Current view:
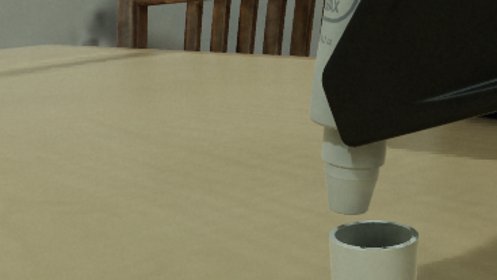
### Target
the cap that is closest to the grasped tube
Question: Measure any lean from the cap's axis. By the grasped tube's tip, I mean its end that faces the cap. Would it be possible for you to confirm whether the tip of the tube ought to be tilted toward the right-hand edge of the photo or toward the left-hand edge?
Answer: It ought to be tilted toward the right-hand edge.

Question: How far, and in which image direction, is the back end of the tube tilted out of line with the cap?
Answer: 6° to the right

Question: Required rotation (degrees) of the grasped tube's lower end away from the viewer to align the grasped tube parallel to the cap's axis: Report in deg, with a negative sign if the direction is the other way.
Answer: -2

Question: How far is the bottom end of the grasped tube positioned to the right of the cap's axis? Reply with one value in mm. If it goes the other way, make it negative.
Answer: -4.3

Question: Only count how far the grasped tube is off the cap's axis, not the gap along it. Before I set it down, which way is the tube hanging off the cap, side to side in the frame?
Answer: Left

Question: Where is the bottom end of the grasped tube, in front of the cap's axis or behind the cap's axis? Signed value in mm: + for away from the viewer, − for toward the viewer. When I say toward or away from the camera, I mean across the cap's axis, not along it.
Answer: +1.7
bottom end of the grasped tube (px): (347, 210)
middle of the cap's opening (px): (373, 234)
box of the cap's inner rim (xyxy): [335, 222, 411, 247]
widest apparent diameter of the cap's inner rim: 76 px
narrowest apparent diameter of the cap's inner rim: 24 px
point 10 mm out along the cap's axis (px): (373, 177)
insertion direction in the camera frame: [0.06, 0.95, 0.31]
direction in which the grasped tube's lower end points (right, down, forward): [-0.04, 0.93, 0.36]
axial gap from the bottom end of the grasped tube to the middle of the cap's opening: 3.8 mm
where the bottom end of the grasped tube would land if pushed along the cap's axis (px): (347, 231)
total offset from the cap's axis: 4.6 mm
